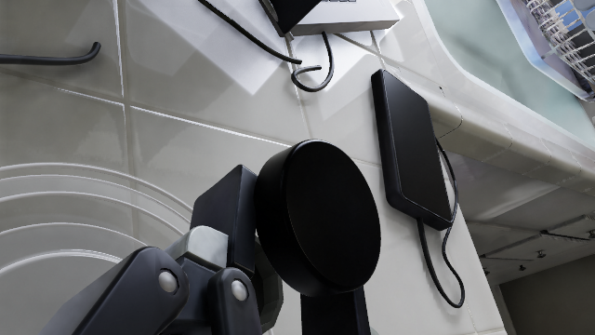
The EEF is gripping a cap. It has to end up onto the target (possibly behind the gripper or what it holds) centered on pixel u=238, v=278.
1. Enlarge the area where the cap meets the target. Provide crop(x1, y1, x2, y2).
crop(70, 15, 390, 335)
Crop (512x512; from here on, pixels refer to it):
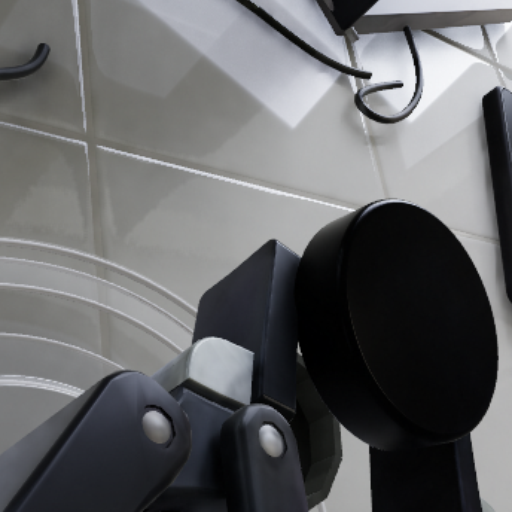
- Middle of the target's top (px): [269, 421]
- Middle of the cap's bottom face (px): [380, 330]
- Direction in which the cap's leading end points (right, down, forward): [-0.73, 0.31, 0.61]
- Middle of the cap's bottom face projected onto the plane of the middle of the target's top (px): [284, 383]

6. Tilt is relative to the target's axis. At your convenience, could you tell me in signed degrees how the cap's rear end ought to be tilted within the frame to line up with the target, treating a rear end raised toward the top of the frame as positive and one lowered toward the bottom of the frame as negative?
+8°

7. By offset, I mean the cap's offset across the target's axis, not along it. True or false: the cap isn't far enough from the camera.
False

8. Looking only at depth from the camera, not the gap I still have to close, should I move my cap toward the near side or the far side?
Toward the near side.

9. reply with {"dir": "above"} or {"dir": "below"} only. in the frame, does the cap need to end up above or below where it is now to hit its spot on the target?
{"dir": "below"}

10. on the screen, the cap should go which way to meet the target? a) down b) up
a
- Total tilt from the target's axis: 8 degrees
